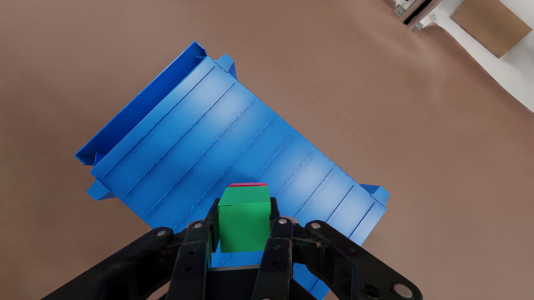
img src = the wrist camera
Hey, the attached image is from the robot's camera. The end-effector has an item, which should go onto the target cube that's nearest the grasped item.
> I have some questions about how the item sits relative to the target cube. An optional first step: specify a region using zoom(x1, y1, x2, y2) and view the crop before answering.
zoom(190, 150, 290, 250)
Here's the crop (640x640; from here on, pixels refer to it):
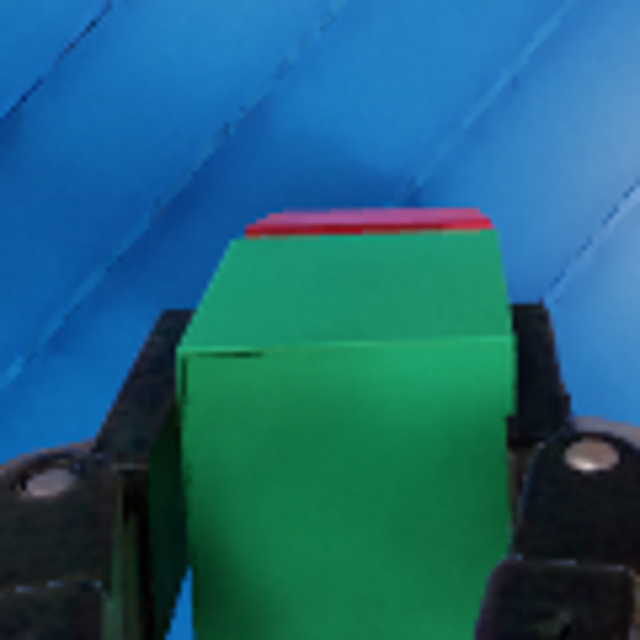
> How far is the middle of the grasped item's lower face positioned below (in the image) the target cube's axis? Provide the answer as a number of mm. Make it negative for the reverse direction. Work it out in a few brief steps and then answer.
Leading end at [370, 358], target cube at [370, 350]
Gap along the axis ≈ 6.9 mm
Pushed straight on, it lands at [371, 349]
Its miss has a component of 0.7 px up in the image
Scale that way ≈ 7.32 px/mm
Offset = 0.7 / 7.32 = 0.1 mm
So: -0.1
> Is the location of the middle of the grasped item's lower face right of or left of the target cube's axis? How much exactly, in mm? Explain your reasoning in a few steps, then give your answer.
Leading end at [370, 358], target cube at [370, 350]
Gap along the axis ≈ 6.9 mm
Pushed straight on, it lands at [371, 349]
Its miss has a component of 0.7 px right
Scale that way ≈ 7.15 px/mm
Offset = 0.7 / 7.15 = 0.1 mm
So: right, 0.1 mm
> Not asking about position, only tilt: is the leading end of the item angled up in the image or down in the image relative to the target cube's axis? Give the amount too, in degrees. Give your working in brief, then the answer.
Leading end at [370, 358]
30 mm back along its center line: [355, 476]
If it were straight, that would be at [362, 405]
The difference has a component of 72.6 px down in the image
At about 9.4 px/mm, that's 72.6 / 9.4 = 7.7 mm
Its back end leans asin(7.7 / 30) = 15° that way, so its leading end points up in the image
So: up, 15°
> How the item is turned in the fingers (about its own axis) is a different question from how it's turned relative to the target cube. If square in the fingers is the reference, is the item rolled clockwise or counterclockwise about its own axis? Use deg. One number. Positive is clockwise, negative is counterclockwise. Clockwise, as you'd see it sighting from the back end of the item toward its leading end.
1
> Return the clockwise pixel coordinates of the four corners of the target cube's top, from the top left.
[243, 225], [493, 219], [499, 476], [242, 487]
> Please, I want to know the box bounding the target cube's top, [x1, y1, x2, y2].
[242, 219, 499, 487]
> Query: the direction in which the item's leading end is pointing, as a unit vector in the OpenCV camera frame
[-0.04, -0.14, 0.99]
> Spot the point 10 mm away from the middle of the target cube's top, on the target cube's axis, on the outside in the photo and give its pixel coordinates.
[368, 363]
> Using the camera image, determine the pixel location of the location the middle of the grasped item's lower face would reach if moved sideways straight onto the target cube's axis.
[369, 359]
